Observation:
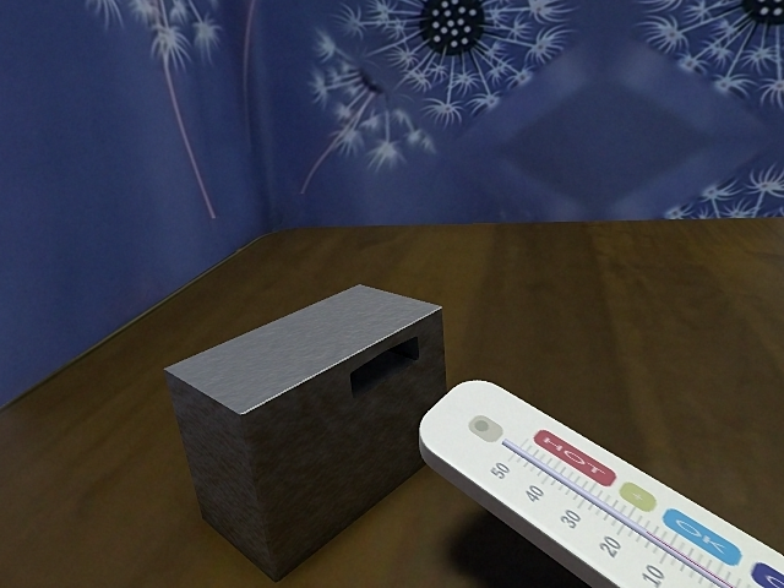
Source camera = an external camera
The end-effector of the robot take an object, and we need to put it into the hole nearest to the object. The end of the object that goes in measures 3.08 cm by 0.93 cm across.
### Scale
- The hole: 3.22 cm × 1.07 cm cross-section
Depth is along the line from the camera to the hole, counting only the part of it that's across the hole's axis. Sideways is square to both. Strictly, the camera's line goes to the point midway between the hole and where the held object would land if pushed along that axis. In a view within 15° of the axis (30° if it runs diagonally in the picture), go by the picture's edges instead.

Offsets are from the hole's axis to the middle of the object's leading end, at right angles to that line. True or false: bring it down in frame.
False
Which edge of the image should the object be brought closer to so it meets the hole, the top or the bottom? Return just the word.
top
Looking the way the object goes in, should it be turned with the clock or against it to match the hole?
With it
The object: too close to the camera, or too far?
Too close
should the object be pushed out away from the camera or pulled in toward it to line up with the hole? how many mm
pushed out away from the camera, 4.9 mm
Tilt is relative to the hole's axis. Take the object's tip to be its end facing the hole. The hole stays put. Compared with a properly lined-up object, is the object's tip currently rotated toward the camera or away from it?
The tip is rotated 10° toward the camera.
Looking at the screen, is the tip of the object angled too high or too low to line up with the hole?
Too high
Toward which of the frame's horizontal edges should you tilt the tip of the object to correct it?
Toward the bottom edge
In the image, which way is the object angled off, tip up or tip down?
Tip up
